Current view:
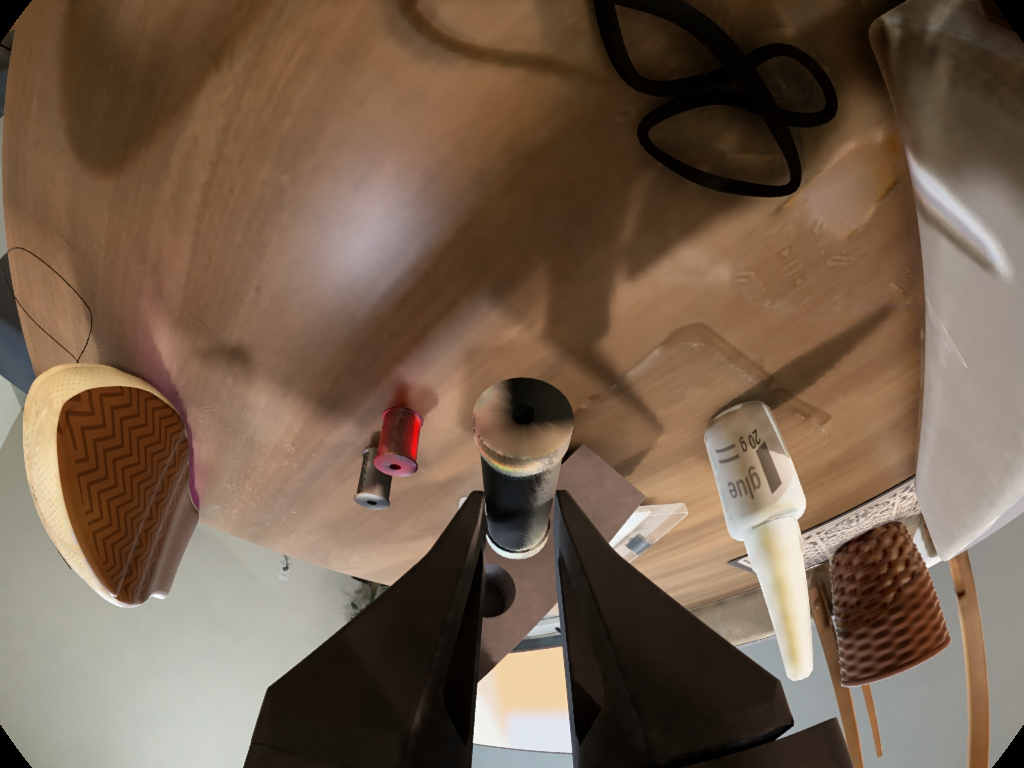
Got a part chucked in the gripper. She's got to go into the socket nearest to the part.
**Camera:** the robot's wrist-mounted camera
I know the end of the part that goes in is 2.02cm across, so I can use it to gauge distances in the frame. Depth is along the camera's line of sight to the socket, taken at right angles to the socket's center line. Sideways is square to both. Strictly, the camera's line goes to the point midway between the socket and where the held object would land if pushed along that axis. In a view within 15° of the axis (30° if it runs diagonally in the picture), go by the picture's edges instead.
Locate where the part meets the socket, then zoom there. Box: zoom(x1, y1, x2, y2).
zoom(370, 390, 640, 660)
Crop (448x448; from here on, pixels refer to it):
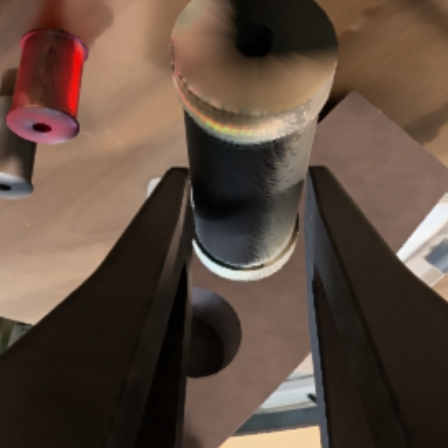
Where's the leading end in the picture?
(244, 233)
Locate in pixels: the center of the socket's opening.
(194, 332)
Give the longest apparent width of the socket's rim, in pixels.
96
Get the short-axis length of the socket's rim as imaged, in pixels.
89
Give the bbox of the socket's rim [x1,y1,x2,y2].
[146, 287, 241, 377]
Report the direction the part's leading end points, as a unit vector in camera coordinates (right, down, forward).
[-0.01, 0.66, 0.75]
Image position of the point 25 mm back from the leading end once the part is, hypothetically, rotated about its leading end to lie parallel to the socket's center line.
(272, 180)
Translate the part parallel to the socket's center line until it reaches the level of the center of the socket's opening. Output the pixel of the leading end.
(221, 276)
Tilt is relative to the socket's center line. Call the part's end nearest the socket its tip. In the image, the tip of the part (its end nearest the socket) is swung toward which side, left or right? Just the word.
right
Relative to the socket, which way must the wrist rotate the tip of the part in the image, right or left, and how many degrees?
Left, 8.8 degrees
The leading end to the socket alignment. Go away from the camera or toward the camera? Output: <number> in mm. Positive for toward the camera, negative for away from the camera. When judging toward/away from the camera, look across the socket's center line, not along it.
15.0
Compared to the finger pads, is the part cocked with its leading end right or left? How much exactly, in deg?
1.3° left
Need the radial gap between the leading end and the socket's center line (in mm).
15.0
